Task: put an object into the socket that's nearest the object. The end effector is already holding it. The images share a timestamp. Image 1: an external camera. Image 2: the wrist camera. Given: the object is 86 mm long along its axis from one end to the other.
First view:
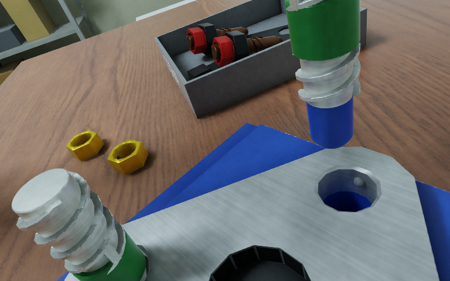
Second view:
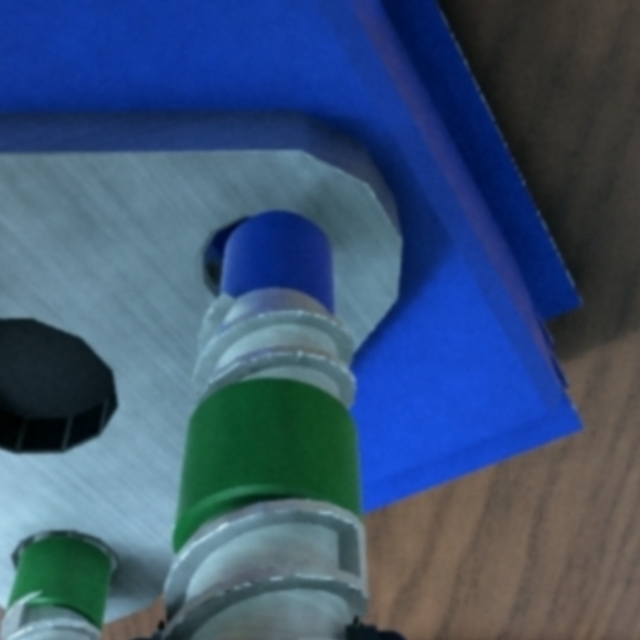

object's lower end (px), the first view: (331, 137)
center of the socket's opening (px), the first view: (346, 186)
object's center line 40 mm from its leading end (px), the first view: (324, 41)
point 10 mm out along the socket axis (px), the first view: (346, 168)
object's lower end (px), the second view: (279, 245)
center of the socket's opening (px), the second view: (264, 273)
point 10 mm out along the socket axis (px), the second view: (263, 309)
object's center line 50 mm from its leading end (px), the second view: (269, 513)
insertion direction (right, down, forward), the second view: [-0.03, -0.63, 0.77]
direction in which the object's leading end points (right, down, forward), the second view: [-0.01, -0.65, 0.76]
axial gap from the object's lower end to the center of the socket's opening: 13 mm
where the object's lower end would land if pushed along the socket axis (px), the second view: (278, 200)
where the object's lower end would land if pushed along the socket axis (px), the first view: (333, 161)
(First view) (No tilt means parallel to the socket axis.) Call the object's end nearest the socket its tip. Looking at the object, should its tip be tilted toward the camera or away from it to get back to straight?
toward
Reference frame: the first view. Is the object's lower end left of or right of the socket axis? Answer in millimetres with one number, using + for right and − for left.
-5
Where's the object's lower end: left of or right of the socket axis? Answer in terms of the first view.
left
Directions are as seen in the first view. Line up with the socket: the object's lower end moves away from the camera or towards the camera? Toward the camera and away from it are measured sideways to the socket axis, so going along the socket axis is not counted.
towards
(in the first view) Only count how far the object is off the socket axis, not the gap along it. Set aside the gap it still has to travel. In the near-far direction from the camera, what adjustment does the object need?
Move it nearer the camera.
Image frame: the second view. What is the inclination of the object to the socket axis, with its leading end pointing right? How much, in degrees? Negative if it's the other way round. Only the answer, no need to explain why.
1
